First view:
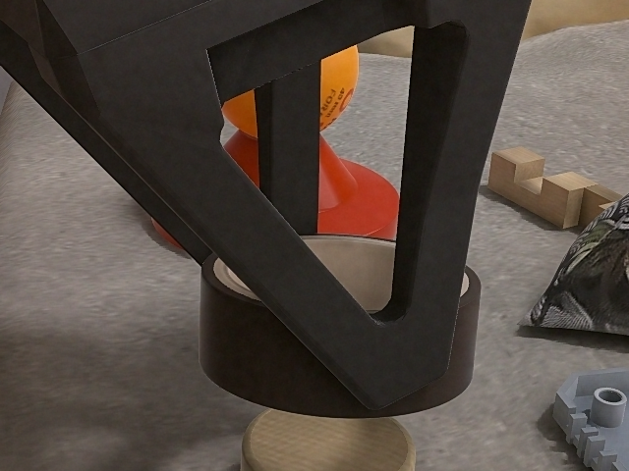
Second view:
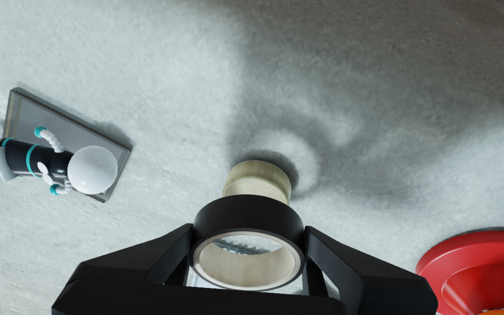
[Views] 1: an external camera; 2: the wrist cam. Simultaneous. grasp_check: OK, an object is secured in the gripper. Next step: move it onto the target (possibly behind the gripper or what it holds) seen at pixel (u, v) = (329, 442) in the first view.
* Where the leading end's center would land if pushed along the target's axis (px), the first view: (329, 441)
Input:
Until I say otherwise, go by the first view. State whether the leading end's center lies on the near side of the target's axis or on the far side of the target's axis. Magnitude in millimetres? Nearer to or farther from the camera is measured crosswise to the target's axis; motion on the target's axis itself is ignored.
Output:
0.3 mm to the far side
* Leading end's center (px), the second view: (248, 229)
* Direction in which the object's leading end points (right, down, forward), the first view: [-0.05, 0.96, 0.28]
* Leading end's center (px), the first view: (335, 361)
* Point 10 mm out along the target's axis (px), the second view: (250, 217)
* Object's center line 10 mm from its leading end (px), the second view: (247, 249)
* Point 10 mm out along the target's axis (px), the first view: (332, 395)
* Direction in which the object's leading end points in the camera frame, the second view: [0.04, -0.70, 0.72]
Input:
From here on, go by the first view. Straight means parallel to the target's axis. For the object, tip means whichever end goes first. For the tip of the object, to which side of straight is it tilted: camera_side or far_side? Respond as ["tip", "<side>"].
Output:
["tip", "camera_side"]
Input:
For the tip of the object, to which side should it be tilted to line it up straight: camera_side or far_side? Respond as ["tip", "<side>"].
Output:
["tip", "far_side"]
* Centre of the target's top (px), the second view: (254, 201)
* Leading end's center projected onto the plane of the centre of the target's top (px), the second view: (255, 202)
